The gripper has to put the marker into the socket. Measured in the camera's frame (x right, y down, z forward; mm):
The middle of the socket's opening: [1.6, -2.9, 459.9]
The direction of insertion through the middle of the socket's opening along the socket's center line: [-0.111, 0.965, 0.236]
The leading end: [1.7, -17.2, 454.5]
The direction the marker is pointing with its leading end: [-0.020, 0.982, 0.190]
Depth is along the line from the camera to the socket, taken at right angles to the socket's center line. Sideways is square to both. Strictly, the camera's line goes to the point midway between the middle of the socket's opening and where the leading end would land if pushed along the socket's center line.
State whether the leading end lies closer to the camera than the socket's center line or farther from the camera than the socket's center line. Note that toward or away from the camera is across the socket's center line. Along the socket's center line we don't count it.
Closer

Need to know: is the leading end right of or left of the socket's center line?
Left

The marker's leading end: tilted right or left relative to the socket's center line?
Right

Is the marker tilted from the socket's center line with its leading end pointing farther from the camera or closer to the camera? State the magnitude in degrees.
3 degrees closer
